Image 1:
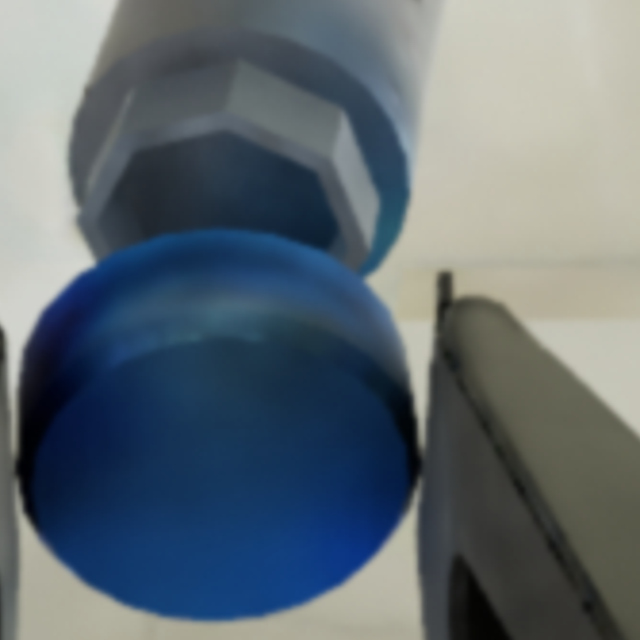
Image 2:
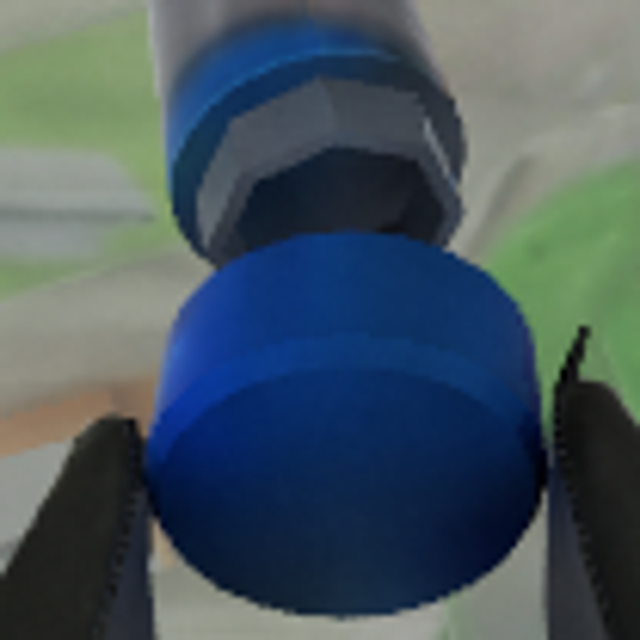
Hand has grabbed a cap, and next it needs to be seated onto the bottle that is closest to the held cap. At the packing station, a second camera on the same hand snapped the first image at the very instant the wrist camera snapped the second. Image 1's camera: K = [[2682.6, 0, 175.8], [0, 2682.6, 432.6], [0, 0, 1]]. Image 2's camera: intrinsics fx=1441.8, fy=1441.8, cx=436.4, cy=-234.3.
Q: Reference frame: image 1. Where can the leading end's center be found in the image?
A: (213, 388)

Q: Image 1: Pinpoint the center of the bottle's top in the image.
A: (222, 236)

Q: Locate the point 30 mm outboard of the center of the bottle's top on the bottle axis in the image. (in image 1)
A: (145, 516)

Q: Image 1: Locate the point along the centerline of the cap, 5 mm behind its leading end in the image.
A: (216, 436)

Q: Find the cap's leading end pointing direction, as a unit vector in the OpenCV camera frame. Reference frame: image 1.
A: [-0.04, -0.64, 0.76]

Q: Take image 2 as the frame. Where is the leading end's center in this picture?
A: (350, 371)

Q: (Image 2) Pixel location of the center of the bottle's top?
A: (336, 233)

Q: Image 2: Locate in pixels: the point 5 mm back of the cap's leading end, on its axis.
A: (348, 433)

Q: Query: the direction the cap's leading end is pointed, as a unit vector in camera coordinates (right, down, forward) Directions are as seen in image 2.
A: [-0.04, -0.45, 0.89]

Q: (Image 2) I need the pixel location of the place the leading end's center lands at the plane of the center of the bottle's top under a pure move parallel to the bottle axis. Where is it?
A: (314, 220)

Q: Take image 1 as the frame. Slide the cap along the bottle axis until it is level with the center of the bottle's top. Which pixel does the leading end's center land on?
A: (246, 260)

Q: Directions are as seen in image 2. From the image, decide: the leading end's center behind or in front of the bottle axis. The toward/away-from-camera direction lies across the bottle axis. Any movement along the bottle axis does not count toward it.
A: In front

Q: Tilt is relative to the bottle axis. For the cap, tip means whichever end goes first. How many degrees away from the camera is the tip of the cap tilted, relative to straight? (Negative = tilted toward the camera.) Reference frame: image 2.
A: 2.4°

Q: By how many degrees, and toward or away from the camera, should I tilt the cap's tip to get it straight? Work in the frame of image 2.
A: 2.4 degrees, toward the camera.

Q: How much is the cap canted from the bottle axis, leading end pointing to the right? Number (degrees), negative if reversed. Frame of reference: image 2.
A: 11.8

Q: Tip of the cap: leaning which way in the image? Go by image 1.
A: Left

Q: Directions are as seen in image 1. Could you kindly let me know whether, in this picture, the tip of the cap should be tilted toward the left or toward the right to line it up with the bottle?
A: The tip should be tilted toward the right.
